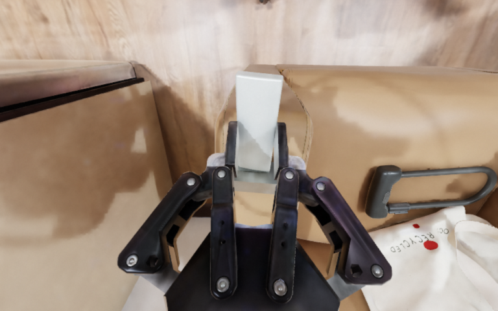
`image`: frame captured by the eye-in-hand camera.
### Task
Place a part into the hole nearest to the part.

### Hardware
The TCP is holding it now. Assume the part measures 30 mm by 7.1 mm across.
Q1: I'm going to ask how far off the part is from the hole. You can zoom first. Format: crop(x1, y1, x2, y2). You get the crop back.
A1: crop(190, 50, 340, 200)
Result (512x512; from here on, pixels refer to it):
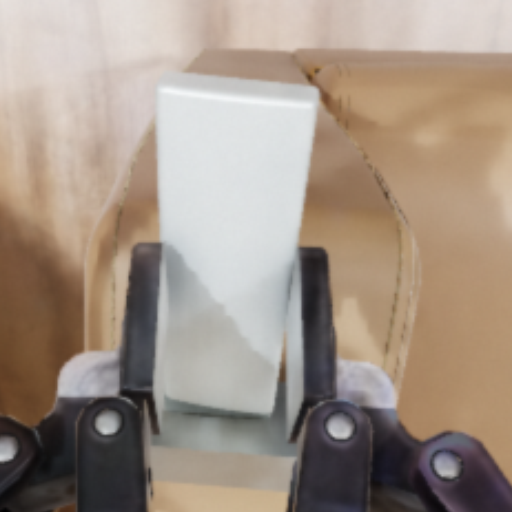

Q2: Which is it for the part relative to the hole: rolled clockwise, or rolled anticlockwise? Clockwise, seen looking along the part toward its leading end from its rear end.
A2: clockwise

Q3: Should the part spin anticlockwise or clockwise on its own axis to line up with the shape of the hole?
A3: anticlockwise

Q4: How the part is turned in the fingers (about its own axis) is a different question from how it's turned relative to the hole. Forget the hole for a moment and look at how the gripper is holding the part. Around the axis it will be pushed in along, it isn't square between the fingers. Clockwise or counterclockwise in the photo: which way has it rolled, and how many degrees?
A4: clockwise, 9 degrees

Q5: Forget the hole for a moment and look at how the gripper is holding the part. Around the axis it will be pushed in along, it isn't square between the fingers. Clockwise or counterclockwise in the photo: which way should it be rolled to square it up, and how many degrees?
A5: counterclockwise, 9 degrees

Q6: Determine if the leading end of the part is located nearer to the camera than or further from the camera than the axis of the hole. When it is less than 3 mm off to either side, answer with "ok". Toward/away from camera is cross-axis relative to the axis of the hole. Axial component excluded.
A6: ok

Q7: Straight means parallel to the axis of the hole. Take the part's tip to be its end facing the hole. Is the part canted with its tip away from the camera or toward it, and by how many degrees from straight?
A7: Tip toward the camera, 8°

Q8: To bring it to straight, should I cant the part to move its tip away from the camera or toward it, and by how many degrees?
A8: Tip away from the camera, 8°
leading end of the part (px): x=219, y=400
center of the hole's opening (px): x=216, y=405
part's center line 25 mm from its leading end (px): x=222, y=336
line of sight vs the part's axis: 40°
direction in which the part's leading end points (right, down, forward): [-0.02, 0.68, 0.73]
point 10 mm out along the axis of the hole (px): x=217, y=385
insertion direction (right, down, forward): [-0.01, 0.57, 0.82]
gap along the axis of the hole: 4 mm
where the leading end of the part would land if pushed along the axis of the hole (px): x=218, y=406
